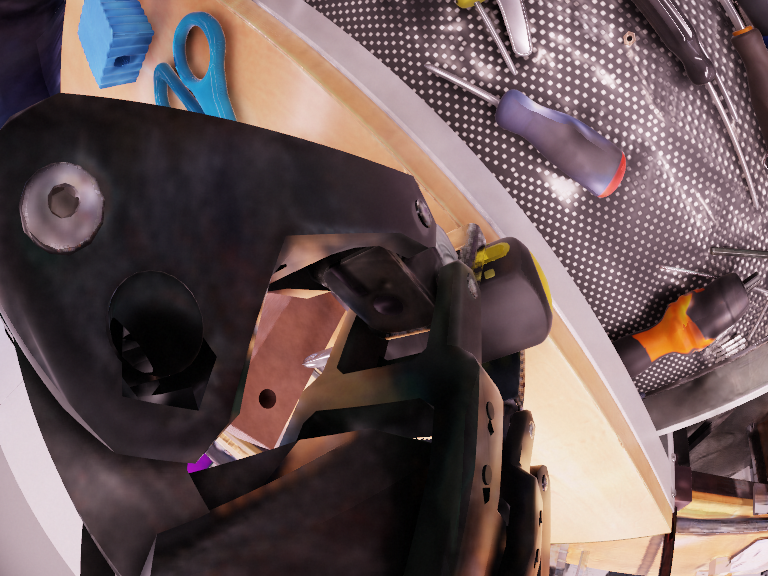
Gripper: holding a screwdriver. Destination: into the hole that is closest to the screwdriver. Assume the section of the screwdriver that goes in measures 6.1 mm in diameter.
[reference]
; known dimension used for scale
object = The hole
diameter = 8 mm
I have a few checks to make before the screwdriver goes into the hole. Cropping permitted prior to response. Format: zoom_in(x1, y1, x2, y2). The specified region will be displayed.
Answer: zoom_in(230, 280, 380, 430)
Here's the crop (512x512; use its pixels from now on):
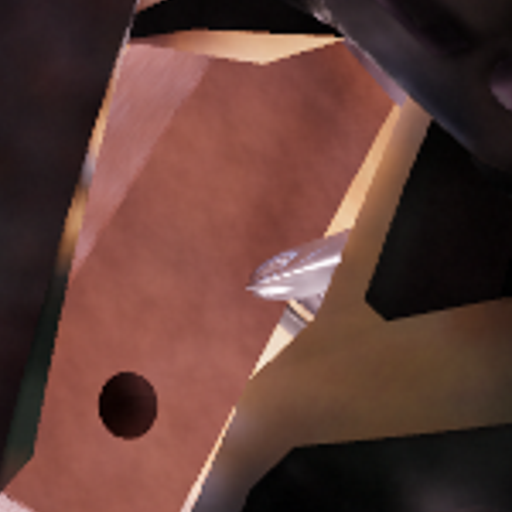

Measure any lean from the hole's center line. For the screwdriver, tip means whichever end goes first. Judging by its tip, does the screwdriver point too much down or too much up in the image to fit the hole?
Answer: down

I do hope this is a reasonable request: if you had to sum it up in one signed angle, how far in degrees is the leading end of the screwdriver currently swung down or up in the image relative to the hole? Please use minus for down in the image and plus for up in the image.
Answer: -10°

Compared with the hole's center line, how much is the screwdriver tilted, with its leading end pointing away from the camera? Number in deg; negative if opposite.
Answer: -13

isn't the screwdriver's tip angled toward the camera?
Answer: yes

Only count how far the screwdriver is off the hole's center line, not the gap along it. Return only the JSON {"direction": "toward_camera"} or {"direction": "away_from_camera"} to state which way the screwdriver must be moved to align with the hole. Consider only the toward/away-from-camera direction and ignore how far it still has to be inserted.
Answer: {"direction": "toward_camera"}

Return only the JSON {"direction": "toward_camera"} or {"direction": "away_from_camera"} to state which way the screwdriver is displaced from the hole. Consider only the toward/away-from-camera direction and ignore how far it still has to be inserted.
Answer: {"direction": "away_from_camera"}

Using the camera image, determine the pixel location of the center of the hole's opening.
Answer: [128, 405]

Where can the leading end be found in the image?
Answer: [253, 286]

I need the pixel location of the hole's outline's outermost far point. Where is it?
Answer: [158, 404]

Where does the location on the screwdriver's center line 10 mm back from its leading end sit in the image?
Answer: [313, 267]

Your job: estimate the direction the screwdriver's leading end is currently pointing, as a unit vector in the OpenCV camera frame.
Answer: [-0.84, 0.35, 0.42]

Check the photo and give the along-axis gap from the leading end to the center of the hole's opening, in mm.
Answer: 2.7

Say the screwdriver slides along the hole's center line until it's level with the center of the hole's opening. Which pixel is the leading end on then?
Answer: [241, 287]
